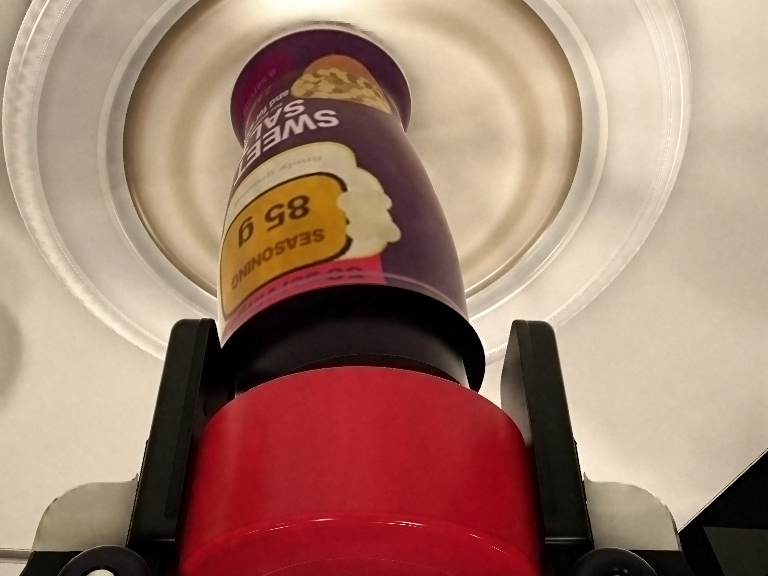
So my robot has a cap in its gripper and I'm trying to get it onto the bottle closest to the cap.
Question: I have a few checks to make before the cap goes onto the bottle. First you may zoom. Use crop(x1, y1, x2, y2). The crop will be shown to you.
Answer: crop(150, 116, 610, 576)
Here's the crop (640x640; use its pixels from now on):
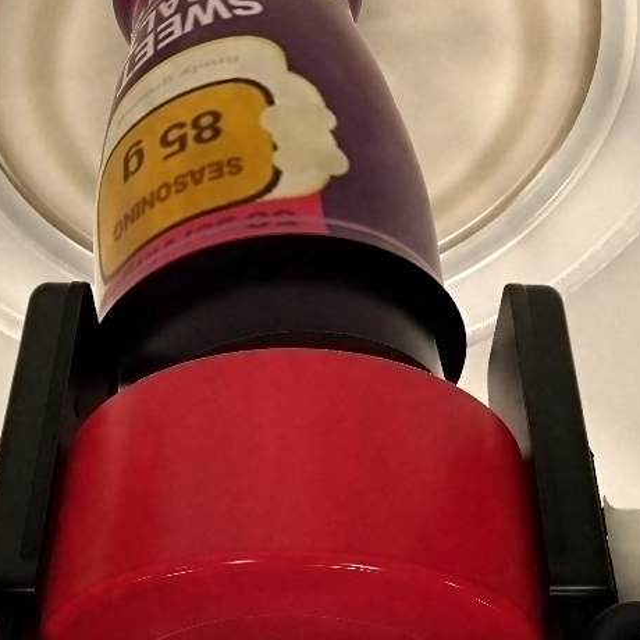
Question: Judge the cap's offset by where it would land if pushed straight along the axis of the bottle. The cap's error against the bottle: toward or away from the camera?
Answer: Toward
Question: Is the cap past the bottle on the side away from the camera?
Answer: No
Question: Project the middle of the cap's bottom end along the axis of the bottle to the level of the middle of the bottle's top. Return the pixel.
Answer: [286, 391]
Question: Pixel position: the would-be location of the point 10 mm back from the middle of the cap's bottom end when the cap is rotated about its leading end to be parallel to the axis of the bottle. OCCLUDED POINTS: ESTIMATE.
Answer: [305, 565]
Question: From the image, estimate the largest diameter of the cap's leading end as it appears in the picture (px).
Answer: 453
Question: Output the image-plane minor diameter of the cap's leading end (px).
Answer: 239
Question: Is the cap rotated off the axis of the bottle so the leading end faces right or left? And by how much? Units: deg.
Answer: 7° right
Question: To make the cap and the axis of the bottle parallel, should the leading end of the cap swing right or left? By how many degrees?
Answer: 7° left
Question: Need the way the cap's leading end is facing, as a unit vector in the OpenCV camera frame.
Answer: [0.00, -0.73, 0.68]
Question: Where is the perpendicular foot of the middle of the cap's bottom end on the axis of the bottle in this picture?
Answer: [296, 533]
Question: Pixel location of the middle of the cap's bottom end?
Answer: [296, 483]
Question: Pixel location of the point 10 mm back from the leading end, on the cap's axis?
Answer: [294, 568]
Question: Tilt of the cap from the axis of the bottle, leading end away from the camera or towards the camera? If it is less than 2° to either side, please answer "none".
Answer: towards
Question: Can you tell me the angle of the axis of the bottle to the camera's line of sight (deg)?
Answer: 55
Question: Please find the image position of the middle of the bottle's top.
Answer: [287, 442]
